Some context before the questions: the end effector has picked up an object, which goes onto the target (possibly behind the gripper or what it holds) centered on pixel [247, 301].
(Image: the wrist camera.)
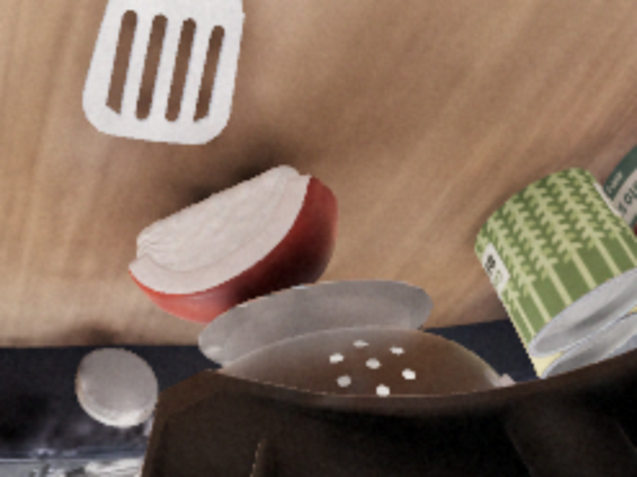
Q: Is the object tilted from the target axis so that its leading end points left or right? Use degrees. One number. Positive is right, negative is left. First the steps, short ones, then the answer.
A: Leading end at (316, 329)
10 mm back along its center line: (323, 365)
If it were straight, that would be at (328, 363)
The difference has a component of 5.8 px left
At about 4.03 px/mm, that's 5.8 / 4.03 = 1.4 mm
Its back end leans asin(1.4 / 10) = 8° that way, so its leading end points right
Final answer: 8
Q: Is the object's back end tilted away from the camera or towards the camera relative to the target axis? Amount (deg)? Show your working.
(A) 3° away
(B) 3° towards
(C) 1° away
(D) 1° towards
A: Leading end at (316, 329)
10 mm back along its center line: (323, 365)
If it were straight, that would be at (328, 363)
The difference has a component of 0.8 px away from the camera
At about 1.4 px/mm, that's 0.8 / 1.4 = 0.6 mm
Its back end leans asin(0.6 / 10) = 3° that way, so its leading end points towards the camera
Final answer: A
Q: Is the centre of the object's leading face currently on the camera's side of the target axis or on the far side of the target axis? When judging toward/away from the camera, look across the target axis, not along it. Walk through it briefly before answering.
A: Leading end at (316, 329), target at (247, 301)
Gap along the axis ≈ 12.1 mm
Pushed straight on, it lands at (303, 291)
Its miss has a component of 6.4 px away from the camera
Scale that way ≈ 1.76 px/mm
Offset = 6.4 / 1.76 = 3.6 mm
Final answer: Far side
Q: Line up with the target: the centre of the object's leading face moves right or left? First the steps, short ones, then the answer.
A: Leading end at (316, 329), target at (247, 301)
Gap along the axis ≈ 12.1 mm
Pushed straight on, it lands at (303, 291)
Its miss has a component of 55.8 px right
Scale that way ≈ 3.81 px/mm
Offset = 55.8 / 3.81 = 14.6 mm
Final answer: Left
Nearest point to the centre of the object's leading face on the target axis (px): (259, 341)
